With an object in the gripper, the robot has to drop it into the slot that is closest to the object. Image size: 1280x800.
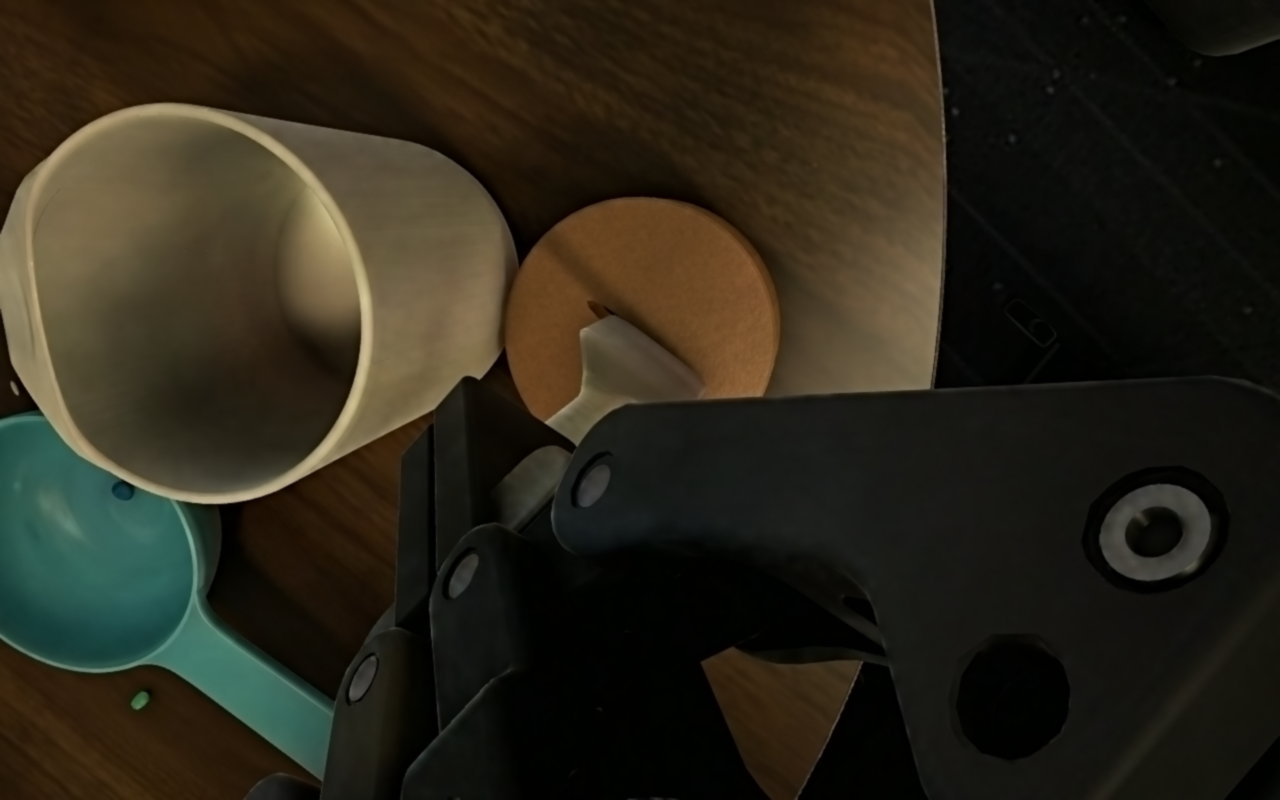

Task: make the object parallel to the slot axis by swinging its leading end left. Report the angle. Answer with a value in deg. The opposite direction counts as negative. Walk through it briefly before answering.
Leading end at (658, 351)
50 mm back along its center line: (616, 389)
If it were straight, that would be at (619, 385)
The difference has a component of 2.8 px left
At about 4.74 px/mm, that's 2.8 / 4.74 = 0.6 mm
Its rear end leans asin(0.6 / 50) = 1° that way, so its leading end points right
Answer: 1
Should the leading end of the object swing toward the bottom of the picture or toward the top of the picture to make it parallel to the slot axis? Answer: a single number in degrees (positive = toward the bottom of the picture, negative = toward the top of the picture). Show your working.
Leading end at (658, 351)
50 mm back along its center line: (616, 389)
If it were straight, that would be at (619, 385)
The difference has a component of 3.4 px toward the bottom of the picture
At about 4.76 px/mm, that's 3.4 / 4.76 = 0.7 mm
Its rear end leans asin(0.7 / 50) = 1° that way, so its leading end points toward the top of the picture
Answer: 1
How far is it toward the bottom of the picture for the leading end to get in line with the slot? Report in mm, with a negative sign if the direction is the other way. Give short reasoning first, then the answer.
Leading end at (658, 351), slot at (636, 338)
Gap along the axis ≈ 2.1 mm
Pushed straight in, it lands at (659, 350)
Its miss has a component of 11.5 px toward the bottom of the picture
Scale that way ≈ 3.82 px/mm
Offset = 11.5 / 3.82 = 3.0 mm
Answer: -3.0
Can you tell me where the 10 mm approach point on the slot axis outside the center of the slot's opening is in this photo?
(628, 343)
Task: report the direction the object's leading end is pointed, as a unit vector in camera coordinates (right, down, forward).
[0.19, -0.21, 0.96]
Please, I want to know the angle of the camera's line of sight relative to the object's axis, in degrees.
14 deg
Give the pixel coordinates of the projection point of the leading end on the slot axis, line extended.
(634, 339)
